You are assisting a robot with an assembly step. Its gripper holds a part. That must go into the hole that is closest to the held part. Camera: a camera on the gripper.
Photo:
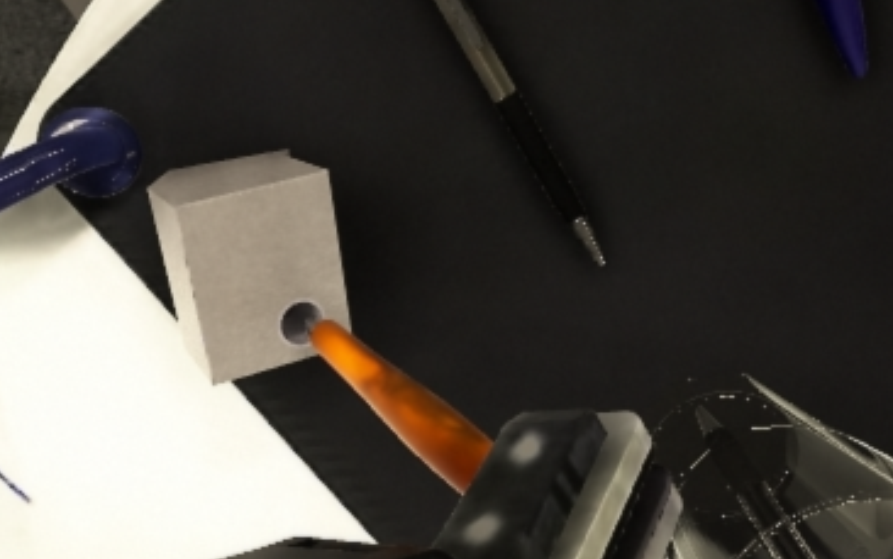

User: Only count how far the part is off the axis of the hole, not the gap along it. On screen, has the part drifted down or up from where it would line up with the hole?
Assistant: Up
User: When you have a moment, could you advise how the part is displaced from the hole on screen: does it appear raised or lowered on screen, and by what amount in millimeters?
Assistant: Raised, 2 mm
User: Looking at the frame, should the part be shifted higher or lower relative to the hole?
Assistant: Lower
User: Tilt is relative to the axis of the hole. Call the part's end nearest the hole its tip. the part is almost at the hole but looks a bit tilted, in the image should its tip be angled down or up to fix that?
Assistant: its tip should be angled up.
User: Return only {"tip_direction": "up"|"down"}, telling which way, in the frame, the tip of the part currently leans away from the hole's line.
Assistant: {"tip_direction": "down"}
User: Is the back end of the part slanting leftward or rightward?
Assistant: It slants leftward.
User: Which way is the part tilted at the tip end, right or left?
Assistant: Right
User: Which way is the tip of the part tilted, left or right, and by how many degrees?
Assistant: Right, 4 degrees
